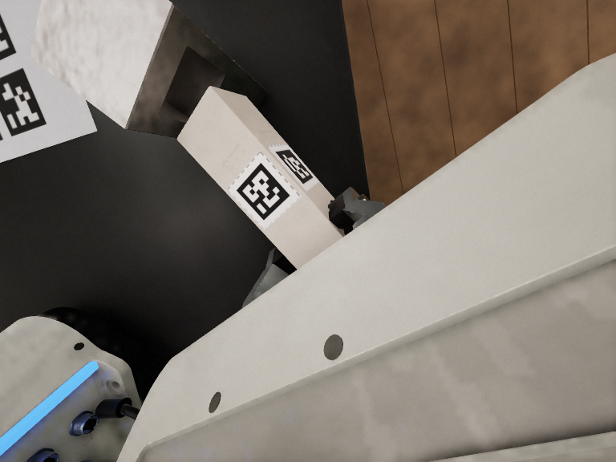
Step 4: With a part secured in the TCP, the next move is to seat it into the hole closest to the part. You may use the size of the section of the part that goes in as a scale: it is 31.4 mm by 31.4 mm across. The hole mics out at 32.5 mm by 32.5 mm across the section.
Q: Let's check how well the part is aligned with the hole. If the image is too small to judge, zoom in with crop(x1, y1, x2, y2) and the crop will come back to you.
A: crop(30, 0, 410, 380)
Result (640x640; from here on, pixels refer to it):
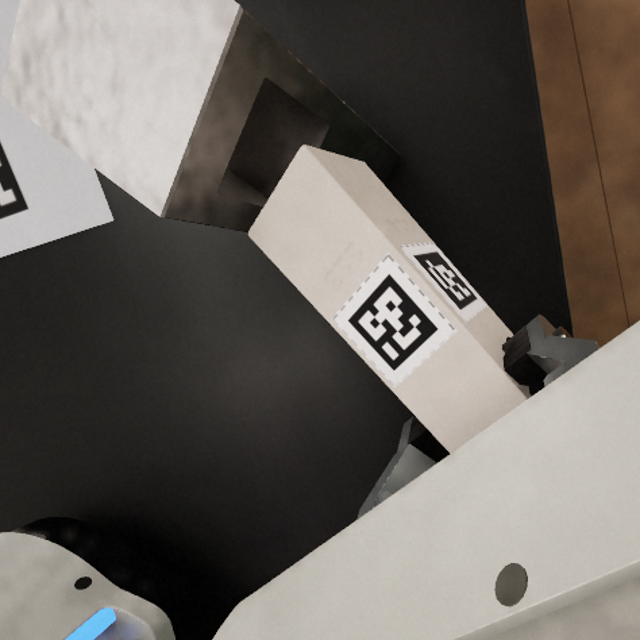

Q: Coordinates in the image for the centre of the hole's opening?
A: (278, 156)

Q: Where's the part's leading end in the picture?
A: (308, 195)

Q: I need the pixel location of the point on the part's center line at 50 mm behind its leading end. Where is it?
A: (419, 320)

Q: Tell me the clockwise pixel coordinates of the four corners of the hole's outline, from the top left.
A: (264, 76), (330, 125), (287, 213), (215, 193)

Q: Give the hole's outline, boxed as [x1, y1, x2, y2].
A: [215, 76, 330, 213]

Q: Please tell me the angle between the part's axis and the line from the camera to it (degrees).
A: 63.8 degrees

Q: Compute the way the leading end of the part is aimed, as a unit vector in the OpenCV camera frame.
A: [-0.66, -0.74, -0.11]

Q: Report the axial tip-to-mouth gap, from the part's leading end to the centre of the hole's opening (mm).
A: 14.0 mm

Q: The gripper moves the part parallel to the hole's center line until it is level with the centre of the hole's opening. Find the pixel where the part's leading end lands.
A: (270, 167)

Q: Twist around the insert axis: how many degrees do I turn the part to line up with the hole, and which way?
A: 9.1°, clockwise

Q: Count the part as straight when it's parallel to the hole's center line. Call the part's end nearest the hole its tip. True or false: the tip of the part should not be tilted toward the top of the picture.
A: True

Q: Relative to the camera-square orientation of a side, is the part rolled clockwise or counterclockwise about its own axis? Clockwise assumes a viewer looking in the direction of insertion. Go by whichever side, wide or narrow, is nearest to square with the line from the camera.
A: Counterclockwise

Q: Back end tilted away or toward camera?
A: away

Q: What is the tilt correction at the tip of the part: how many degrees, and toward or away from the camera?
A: 3.6° away from the camera
